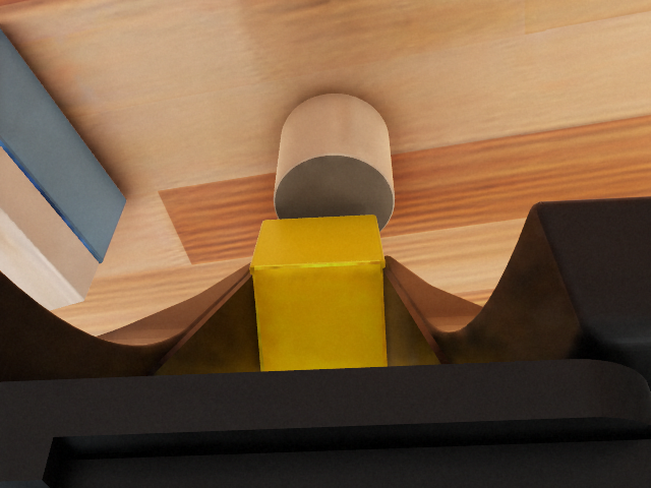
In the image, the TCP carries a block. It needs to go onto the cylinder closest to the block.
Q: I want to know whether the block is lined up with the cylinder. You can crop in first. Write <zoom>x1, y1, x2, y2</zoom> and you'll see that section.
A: <zoom>90, 40, 470, 420</zoom>
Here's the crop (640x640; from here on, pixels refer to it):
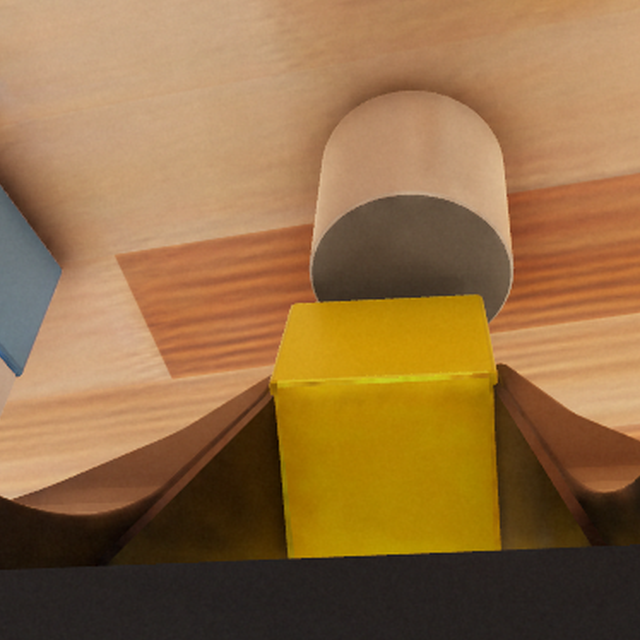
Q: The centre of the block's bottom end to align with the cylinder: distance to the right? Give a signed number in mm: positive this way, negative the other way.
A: 3
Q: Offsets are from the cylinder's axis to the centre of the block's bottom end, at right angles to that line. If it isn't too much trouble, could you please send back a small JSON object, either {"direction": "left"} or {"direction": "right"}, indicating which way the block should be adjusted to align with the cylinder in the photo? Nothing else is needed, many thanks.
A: {"direction": "right"}
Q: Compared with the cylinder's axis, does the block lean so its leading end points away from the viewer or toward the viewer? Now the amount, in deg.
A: Away, 19.8°
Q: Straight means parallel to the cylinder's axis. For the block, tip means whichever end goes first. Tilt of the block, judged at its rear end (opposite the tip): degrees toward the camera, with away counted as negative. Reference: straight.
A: 19.8°
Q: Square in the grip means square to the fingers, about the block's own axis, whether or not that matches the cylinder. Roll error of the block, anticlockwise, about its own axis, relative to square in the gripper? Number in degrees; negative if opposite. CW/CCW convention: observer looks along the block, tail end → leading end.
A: 0.0
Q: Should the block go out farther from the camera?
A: No
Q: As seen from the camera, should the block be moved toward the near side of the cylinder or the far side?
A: near
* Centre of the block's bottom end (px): (392, 388)
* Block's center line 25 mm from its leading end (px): (389, 466)
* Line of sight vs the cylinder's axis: 38.3°
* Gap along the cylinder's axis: 8 mm
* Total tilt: 19.8°
